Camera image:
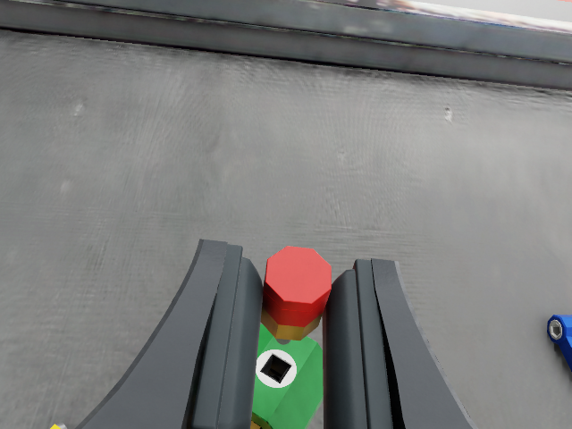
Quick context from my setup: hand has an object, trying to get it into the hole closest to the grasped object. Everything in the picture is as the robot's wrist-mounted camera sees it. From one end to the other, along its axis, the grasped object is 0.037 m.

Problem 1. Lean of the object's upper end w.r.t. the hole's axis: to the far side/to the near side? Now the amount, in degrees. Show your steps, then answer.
If it were straight, the object would be seen about 33° from end-on
It's seen about 26° from end-on
Its upper end leans 33 - 26 = 7° to the near side, so its leading end points to the far side
Answer: 7° to the near side
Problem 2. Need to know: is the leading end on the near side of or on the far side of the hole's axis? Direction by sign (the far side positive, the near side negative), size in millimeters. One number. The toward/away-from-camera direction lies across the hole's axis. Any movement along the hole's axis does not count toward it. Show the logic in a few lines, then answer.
Leading end at (282, 339), hole at (276, 368)
Gap along the axis ≈ 11.9 mm
Pushed straight in, it lands at (277, 359)
Its miss has a component of 8.3 px to the far side
Scale that way ≈ 2.87 px/mm
Offset = 8.3 / 2.87 = 2.9 mm
Answer: 2.9
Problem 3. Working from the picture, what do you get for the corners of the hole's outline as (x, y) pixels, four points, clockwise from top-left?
(272, 354), (290, 365), (279, 382), (261, 370)
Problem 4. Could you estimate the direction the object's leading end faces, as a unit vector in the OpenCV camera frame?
[-0.11, 0.63, 0.77]
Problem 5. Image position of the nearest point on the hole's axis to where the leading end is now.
(281, 347)
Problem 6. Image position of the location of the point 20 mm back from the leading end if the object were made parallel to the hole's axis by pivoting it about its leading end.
(292, 299)
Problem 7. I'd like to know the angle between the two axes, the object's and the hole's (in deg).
7
